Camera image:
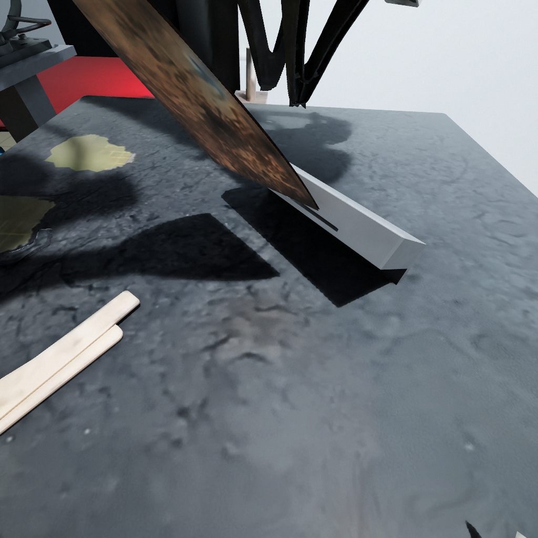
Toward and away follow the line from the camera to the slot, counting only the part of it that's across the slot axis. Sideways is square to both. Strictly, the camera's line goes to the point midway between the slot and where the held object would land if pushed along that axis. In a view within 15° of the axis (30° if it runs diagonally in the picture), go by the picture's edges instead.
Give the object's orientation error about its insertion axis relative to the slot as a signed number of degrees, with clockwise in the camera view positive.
-8°

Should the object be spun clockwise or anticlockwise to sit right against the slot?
clockwise

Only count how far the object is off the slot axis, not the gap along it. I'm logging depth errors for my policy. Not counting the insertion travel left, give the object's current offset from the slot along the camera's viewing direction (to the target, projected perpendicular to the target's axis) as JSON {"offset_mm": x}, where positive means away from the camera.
{"offset_mm": 3.4}

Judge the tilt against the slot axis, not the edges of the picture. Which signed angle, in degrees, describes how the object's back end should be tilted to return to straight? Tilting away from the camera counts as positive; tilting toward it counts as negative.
+2°

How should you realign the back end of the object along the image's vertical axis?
Tilt it down

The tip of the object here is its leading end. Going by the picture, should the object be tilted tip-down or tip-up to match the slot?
tip-up

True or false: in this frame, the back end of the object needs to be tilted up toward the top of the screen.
False
